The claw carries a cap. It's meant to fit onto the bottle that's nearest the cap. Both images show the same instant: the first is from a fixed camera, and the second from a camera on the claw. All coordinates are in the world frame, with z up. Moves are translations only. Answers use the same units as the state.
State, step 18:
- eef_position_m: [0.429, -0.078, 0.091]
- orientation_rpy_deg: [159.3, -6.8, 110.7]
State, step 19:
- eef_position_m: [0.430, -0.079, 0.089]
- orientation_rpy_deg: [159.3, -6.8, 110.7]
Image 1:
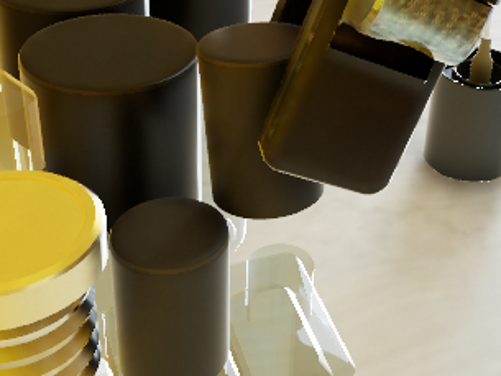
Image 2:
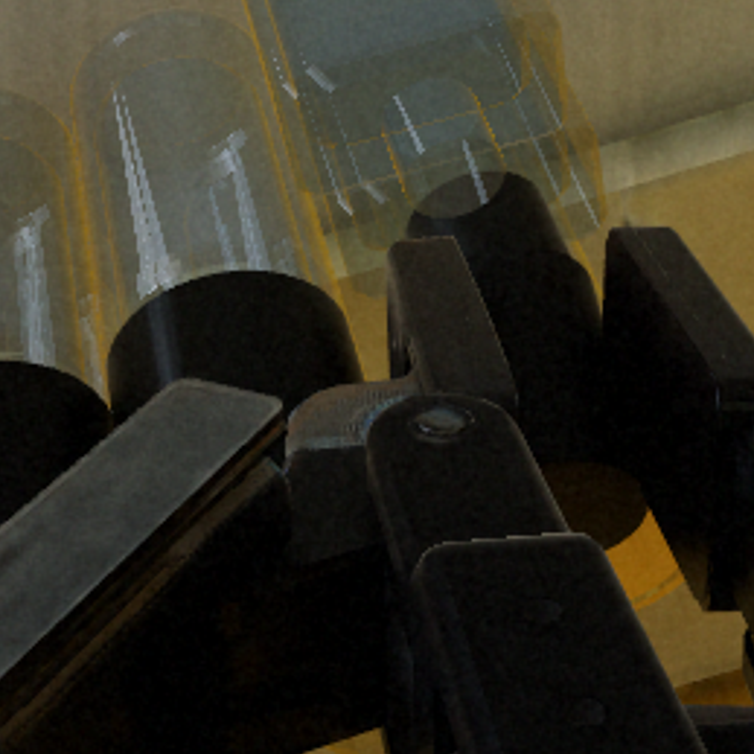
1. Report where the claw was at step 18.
[0.429, -0.078, 0.091]
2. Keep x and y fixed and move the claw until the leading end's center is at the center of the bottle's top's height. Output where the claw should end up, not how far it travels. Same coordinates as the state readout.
[0.430, -0.079, 0.071]
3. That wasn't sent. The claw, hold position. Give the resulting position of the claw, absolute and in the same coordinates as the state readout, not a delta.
[0.430, -0.079, 0.089]
